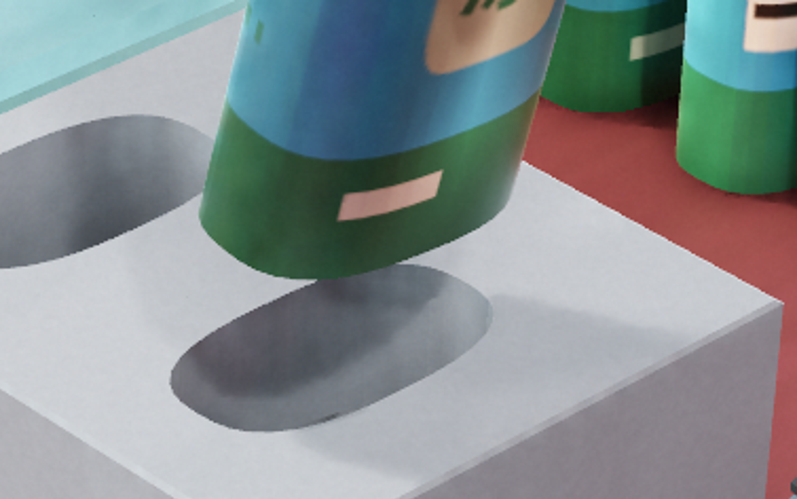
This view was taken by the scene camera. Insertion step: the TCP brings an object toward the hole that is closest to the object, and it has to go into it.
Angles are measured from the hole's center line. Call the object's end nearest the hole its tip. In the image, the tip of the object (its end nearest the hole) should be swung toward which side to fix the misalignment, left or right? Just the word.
right
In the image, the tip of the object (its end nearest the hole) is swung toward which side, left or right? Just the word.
left
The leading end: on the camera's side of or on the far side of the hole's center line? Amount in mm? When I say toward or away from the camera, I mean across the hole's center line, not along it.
camera's side, 2 mm
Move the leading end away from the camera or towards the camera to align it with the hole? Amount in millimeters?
away, 2 mm
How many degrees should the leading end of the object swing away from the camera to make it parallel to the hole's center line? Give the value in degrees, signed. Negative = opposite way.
-3
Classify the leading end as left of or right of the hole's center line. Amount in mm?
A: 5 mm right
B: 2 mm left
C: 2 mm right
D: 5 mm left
C
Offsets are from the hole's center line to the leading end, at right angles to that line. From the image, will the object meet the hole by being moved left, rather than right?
Yes
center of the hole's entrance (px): [333, 346]
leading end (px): [358, 199]
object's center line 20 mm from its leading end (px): [398, 43]
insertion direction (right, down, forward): [-0.05, 0.82, 0.57]
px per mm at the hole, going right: 9.3
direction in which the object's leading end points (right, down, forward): [-0.23, 0.77, 0.60]
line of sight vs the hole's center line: 57°
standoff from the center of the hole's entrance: 20 mm
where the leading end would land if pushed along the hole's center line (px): [351, 356]
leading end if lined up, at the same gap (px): [339, 189]
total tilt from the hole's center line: 11°
